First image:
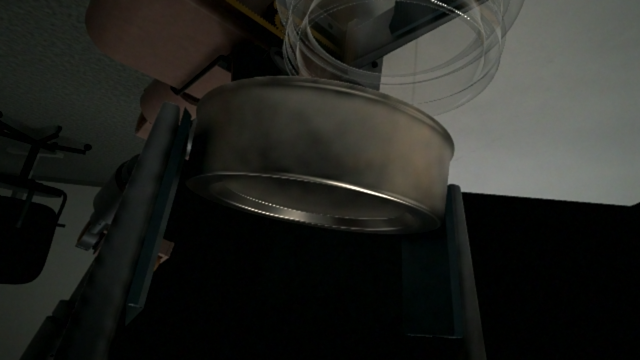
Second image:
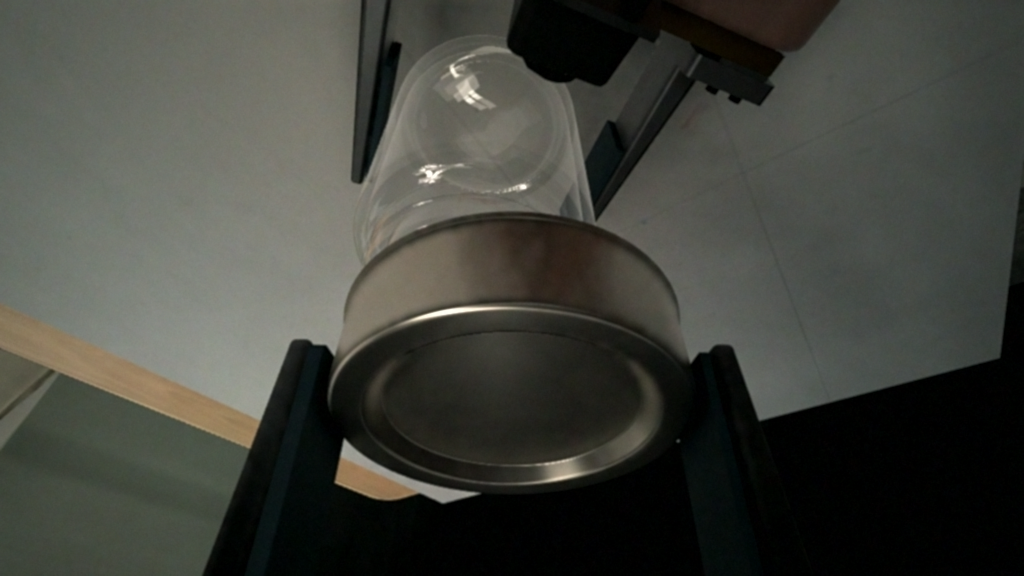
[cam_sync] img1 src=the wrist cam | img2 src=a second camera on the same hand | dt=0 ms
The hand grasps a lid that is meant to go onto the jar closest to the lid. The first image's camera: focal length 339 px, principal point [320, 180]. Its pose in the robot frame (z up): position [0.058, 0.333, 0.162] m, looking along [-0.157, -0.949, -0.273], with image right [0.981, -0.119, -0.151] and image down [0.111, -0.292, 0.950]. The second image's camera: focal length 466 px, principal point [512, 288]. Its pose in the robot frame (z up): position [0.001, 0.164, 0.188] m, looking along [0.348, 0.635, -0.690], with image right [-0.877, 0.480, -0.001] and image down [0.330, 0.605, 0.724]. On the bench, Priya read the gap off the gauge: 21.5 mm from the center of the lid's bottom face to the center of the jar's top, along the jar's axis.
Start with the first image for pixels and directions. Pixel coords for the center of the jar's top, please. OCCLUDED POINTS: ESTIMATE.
[384, 75]
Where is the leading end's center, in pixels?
[323, 144]
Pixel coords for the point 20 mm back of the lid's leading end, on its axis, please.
[312, 209]
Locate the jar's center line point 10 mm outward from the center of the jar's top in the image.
[380, 105]
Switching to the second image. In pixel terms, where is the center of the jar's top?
[471, 306]
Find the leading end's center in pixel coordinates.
[511, 342]
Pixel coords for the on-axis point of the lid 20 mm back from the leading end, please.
[511, 423]
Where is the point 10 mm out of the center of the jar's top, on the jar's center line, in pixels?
[469, 335]
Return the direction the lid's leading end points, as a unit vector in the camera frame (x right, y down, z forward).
[0.00, -0.71, 0.70]
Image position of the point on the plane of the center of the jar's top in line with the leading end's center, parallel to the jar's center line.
[511, 275]
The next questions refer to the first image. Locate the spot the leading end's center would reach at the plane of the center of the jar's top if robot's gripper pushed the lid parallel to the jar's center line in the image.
[333, 81]
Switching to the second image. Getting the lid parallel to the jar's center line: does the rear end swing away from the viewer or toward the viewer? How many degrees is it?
away, 1.2°
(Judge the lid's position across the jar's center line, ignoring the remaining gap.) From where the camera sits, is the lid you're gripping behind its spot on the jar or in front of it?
In front
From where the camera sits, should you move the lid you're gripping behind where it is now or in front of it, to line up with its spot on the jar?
Behind
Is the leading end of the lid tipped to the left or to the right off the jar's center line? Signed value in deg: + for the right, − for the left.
0.2
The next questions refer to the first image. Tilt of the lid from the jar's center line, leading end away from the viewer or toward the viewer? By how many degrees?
toward, 1.2°
